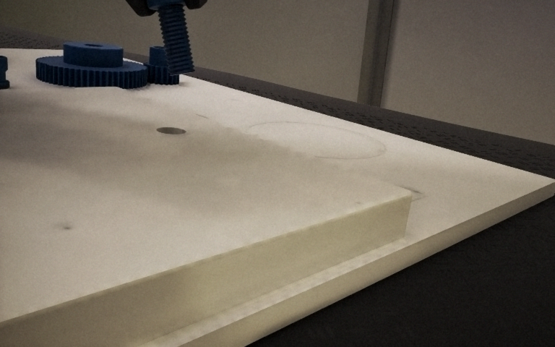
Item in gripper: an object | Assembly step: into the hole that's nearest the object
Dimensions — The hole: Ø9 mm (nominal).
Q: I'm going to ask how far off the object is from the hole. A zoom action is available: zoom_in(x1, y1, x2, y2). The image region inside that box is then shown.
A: zoom_in(70, 0, 270, 200)
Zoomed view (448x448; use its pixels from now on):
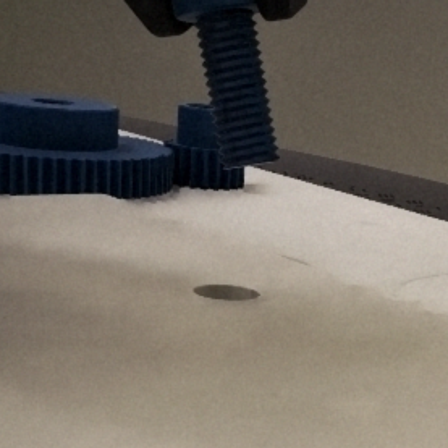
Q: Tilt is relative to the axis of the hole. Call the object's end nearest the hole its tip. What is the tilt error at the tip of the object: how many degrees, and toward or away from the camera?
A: 9° toward the camera
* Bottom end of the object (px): (251, 165)
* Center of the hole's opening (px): (226, 291)
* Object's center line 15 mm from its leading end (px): (230, 52)
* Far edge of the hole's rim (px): (227, 284)
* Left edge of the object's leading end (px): (221, 169)
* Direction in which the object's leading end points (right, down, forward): [0.15, 0.97, 0.18]
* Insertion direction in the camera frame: [-0.11, 0.95, 0.30]
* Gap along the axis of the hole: 18 mm
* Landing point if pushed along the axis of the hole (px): (244, 292)
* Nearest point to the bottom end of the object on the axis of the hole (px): (233, 163)
